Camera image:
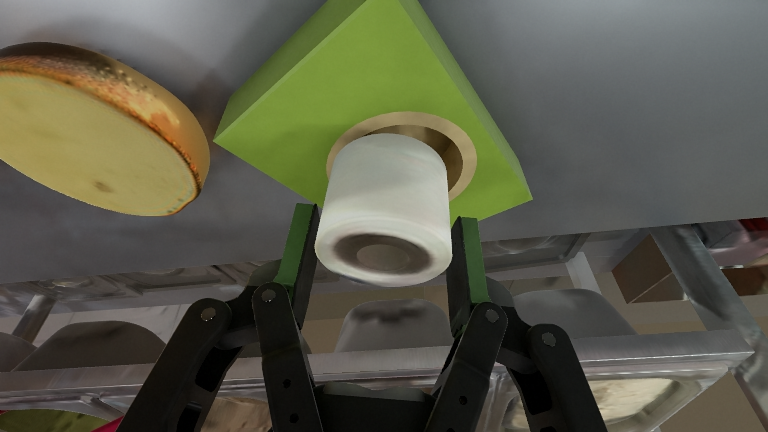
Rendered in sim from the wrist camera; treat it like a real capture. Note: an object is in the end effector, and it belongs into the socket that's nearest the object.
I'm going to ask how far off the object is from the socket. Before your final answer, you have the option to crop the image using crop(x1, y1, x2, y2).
crop(230, 40, 520, 330)
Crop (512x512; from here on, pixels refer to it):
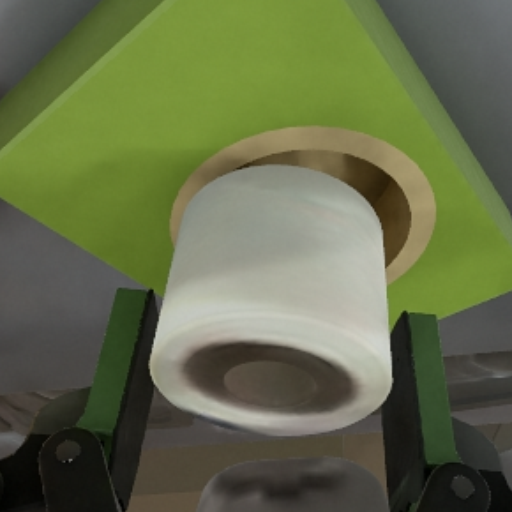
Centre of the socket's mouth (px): x=302, y=235

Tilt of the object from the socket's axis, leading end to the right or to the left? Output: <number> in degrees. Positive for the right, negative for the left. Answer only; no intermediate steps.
5

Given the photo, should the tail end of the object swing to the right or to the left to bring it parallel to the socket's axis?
Right
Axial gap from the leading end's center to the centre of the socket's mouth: 3.2 mm
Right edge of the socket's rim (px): x=410, y=227
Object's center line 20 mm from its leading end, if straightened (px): x=283, y=299
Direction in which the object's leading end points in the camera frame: [0.07, -0.80, 0.60]
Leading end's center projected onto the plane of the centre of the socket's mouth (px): x=280, y=234
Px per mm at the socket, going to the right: 3.4

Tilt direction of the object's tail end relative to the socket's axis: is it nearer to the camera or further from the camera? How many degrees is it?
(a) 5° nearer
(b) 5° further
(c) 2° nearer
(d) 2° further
c

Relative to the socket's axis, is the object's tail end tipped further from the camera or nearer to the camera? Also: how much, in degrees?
Nearer, 2°
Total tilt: 6°
